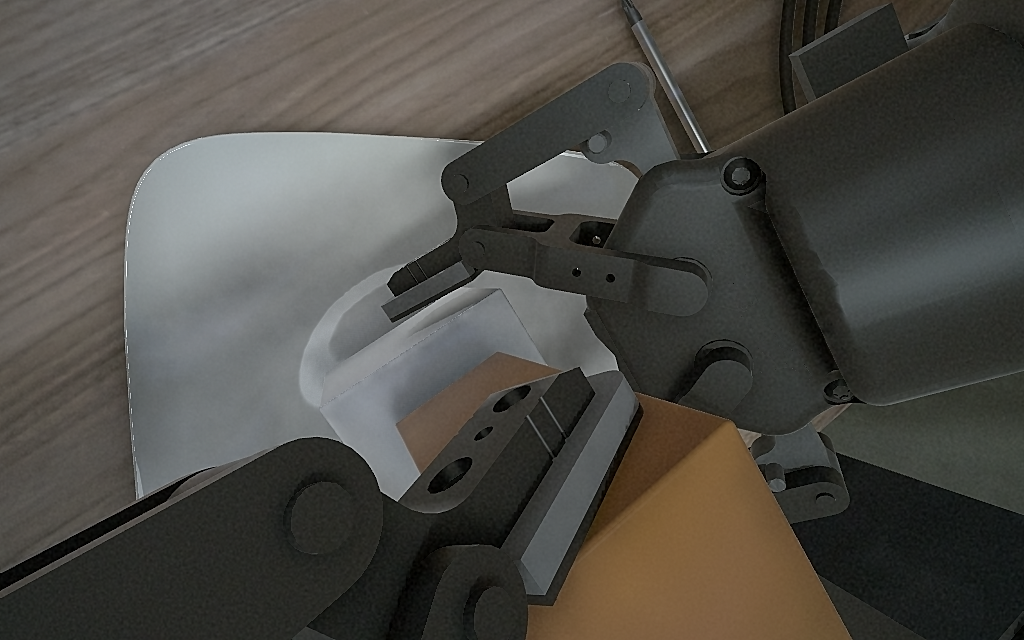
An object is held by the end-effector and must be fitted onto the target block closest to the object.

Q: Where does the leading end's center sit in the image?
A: (495, 457)
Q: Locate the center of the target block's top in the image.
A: (469, 429)
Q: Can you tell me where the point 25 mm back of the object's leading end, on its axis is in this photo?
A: (523, 483)
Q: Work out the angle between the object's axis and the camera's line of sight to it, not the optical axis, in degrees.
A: 23
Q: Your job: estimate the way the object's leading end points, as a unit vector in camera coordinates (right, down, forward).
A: [-0.32, -0.03, 0.95]
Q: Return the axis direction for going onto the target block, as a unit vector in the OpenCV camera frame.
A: [-0.31, -0.06, 0.95]
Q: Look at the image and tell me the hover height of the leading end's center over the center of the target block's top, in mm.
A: 7.5
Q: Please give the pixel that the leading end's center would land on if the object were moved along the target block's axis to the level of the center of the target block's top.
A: (488, 450)
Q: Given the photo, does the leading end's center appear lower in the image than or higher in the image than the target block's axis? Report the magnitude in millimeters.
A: 7.2 mm lower
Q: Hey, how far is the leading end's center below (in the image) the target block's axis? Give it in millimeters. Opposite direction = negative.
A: 7.2
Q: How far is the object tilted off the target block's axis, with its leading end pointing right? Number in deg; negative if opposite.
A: -1
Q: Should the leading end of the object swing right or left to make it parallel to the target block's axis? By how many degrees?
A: 1° right
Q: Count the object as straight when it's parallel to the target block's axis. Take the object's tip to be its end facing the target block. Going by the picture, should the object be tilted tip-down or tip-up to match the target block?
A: tip-up
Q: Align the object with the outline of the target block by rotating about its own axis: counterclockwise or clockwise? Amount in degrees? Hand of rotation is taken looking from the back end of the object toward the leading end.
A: 0°
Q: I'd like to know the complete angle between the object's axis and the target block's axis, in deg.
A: 2
